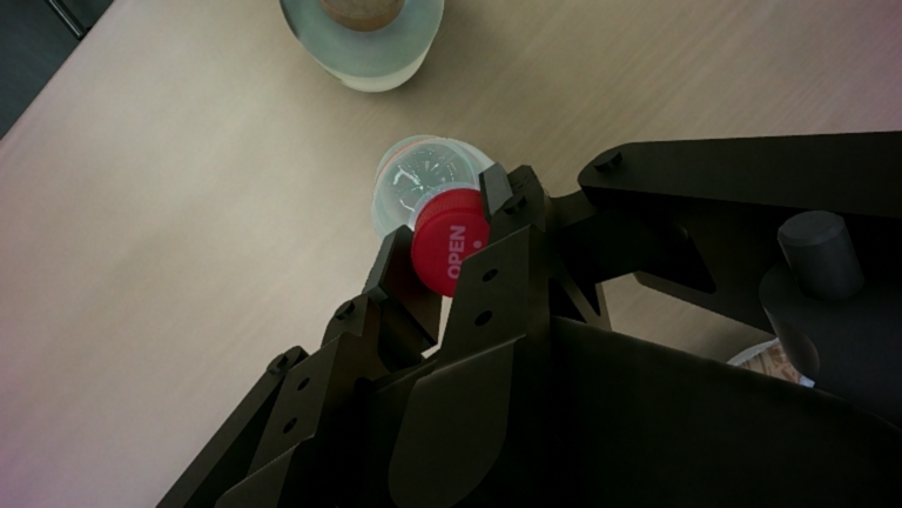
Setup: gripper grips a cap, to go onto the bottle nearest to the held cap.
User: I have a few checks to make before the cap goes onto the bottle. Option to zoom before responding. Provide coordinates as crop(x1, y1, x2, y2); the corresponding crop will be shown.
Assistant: crop(400, 180, 580, 360)
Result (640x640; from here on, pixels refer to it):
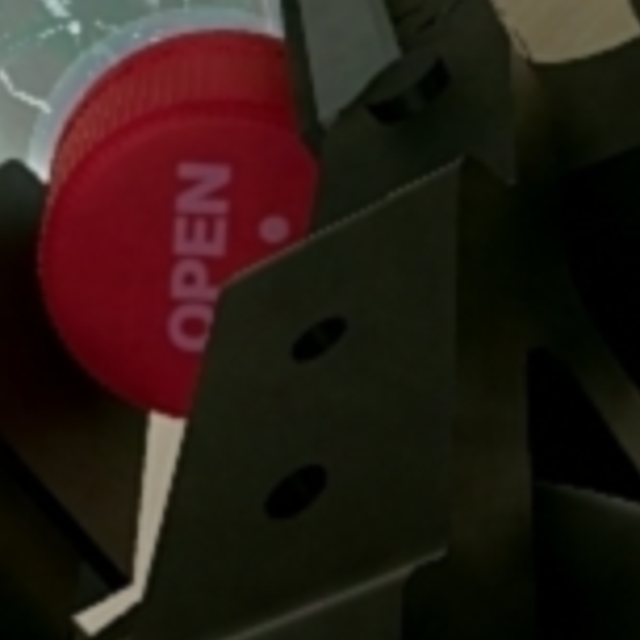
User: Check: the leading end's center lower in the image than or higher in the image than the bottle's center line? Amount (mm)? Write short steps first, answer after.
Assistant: Leading end at x=222, y=193, bottle at x=203, y=186
Gap along the axis ≈ 10.1 mm
Pushed straight on, it lands at x=203, y=168
Its miss has a component of 17.8 px up in the image
Scale that way ≈ 10.87 px/mm
Offset = 17.8 / 10.87 = 1.6 mm
Answer: higher, 1.6 mm
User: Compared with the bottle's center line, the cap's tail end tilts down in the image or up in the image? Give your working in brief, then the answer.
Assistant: Leading end at x=222, y=193
10 mm back along its center line: x=222, y=247
If it were straight, that would be at x=242, y=220
The difference has a component of 26.8 px down in the image
At about 12.43 px/mm, that's 26.8 / 12.43 = 2.2 mm
Its tail end leans asin(2.2 / 10) = 13° that way, so its leading end points up in the image
Answer: down
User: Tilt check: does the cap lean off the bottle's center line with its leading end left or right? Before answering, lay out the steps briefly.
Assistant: Leading end at x=222, y=193
10 mm back along its center line: x=222, y=247
If it were straight, that would be at x=242, y=220
The difference has a component of 19.5 px left
At about 12.64 px/mm, that's 19.5 / 12.64 = 1.5 mm
Its tail end leans asin(1.5 / 10) = 9° that way, so its leading end points right
Answer: right
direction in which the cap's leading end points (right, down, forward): [0.02, -0.46, 0.89]
